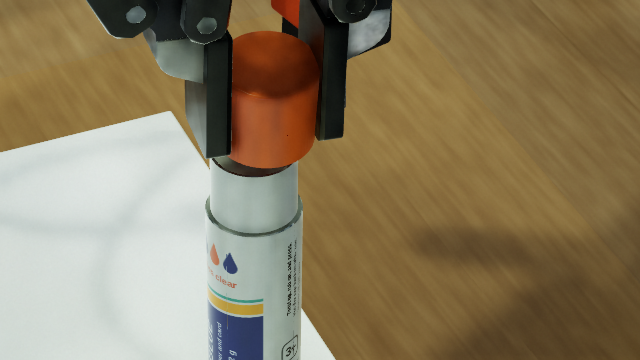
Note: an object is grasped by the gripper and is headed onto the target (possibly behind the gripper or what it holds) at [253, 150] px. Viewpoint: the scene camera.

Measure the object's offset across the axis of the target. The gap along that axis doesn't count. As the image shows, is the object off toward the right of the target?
Yes
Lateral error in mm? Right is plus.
3 mm
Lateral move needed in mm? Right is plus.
-3 mm
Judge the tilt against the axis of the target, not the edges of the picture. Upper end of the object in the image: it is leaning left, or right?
right
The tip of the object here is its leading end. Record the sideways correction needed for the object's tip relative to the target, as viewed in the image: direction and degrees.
Right, 3°
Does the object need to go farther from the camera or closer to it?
Farther from the camera, by 1 mm.
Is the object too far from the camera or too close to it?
Too close to the camera, by 1 mm.
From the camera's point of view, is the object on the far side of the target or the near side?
The near side
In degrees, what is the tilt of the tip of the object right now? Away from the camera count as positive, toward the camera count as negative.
+7°
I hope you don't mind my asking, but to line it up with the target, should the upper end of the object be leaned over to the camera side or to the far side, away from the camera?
Far side
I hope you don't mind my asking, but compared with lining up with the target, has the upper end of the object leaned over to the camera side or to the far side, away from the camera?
Camera side
